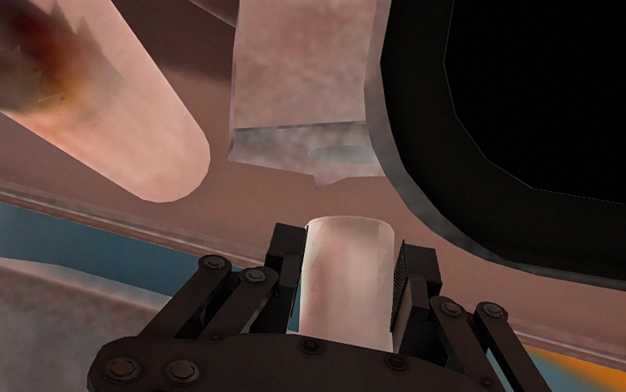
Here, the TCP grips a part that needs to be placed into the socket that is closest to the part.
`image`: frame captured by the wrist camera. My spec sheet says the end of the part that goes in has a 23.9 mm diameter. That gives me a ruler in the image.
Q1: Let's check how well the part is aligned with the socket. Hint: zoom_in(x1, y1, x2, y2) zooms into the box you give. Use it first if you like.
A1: zoom_in(240, 100, 530, 390)
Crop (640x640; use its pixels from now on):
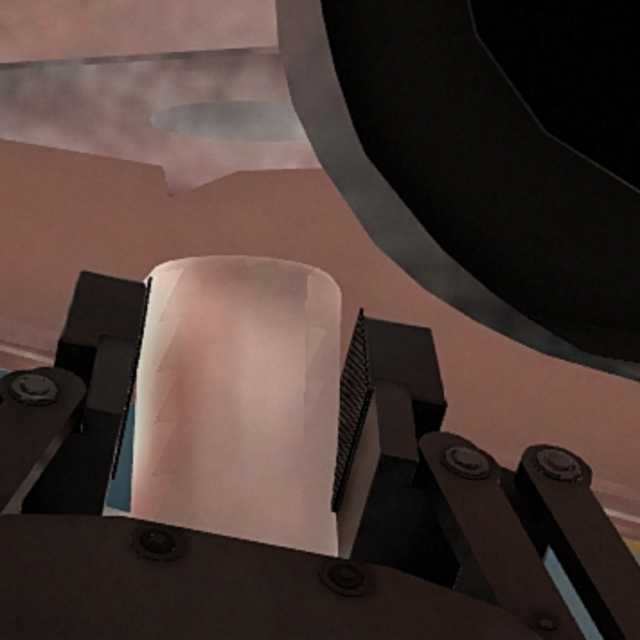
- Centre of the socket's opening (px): (250, 122)
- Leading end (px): (241, 277)
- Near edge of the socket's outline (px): (251, 100)
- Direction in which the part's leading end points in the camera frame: [0.05, -0.96, 0.26]
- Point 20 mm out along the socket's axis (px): (246, 284)
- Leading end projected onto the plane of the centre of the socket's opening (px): (245, 122)
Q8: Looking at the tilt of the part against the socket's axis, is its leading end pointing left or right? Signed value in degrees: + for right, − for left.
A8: 1
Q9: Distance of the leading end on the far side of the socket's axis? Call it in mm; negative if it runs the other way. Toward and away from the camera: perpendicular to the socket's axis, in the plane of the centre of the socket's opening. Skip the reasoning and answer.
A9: 0
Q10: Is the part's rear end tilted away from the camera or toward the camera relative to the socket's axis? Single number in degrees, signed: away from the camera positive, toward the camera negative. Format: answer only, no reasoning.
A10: -7
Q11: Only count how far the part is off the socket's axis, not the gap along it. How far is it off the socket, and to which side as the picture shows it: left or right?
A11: 1 mm to the left
